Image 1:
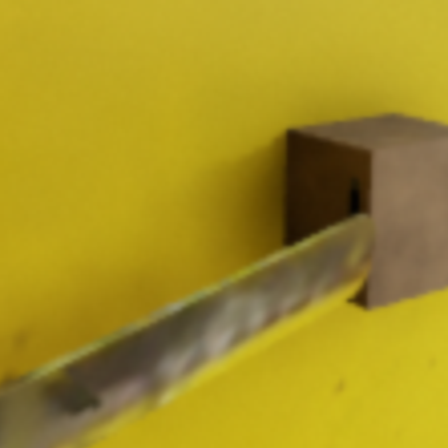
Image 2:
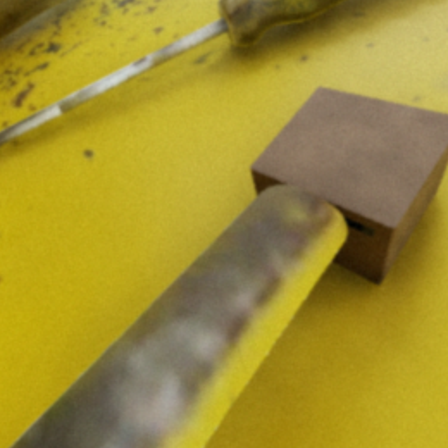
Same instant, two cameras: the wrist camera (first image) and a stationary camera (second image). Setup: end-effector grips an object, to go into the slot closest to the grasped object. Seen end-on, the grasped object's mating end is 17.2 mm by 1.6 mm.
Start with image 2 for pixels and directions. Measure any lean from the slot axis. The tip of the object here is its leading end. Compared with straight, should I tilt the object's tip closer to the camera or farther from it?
Closer to the camera.
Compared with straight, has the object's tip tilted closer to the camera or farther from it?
Farther from the camera.
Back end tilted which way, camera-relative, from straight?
Toward the camera.
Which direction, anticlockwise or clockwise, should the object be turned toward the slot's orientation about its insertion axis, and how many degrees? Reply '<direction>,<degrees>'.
anticlockwise,11
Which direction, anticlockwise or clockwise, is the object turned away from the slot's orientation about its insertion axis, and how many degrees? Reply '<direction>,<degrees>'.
clockwise,11
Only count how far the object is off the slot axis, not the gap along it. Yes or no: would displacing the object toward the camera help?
No
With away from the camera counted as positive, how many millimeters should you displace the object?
6.9 mm
